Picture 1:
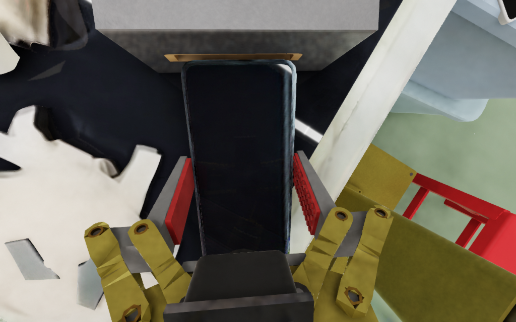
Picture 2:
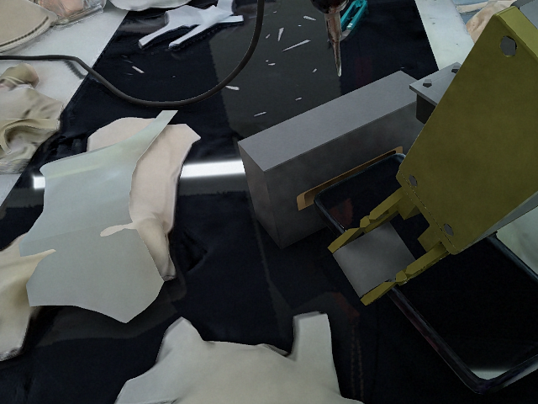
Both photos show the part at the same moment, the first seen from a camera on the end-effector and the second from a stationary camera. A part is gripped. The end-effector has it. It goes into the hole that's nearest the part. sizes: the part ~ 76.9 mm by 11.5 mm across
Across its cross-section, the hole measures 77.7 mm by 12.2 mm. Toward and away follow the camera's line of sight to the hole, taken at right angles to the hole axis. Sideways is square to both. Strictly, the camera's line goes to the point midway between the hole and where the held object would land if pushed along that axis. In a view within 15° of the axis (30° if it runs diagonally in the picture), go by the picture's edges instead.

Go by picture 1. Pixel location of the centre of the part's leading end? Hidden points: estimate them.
[238, 60]

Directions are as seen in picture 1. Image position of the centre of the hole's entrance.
[235, 57]

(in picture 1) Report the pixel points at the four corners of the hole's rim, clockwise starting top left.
[173, 54], [294, 53], [290, 60], [178, 61]

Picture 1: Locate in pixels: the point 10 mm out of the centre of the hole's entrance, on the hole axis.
[236, 73]

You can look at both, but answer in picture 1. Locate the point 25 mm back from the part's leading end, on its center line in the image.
[240, 99]

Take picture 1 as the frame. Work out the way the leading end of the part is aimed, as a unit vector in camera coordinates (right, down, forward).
[-0.03, -0.97, -0.24]

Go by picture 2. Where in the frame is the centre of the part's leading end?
[355, 177]

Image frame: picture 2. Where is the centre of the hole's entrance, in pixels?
[351, 177]

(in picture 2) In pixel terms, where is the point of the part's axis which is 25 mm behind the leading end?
[376, 198]

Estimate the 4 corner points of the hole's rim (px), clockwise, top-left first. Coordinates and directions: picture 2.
[303, 193], [395, 148], [395, 162], [305, 206]

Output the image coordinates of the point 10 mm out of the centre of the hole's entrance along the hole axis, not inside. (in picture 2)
[359, 184]

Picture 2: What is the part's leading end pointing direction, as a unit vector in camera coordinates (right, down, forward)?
[-0.47, -0.61, 0.64]

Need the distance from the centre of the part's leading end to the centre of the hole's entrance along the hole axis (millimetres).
1.9

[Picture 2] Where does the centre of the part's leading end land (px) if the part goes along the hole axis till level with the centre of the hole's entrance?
[353, 175]

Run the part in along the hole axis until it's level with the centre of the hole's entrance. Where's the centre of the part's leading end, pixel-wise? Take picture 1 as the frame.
[238, 57]

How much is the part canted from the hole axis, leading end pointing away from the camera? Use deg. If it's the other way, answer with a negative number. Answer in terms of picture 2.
-4

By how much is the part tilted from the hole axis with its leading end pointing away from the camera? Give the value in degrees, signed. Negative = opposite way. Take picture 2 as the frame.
-4

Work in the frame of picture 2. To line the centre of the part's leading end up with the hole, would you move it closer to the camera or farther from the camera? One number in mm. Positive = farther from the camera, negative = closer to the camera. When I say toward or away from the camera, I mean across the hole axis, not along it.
-1.0

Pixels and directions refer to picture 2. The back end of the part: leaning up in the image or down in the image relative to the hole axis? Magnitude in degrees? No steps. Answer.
3° down

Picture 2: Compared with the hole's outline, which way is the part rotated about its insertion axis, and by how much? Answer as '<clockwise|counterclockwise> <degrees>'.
counterclockwise 2

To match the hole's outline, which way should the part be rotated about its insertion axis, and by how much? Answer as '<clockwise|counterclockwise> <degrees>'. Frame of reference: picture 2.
clockwise 2

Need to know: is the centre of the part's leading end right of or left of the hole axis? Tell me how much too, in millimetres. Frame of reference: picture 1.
2.1 mm right
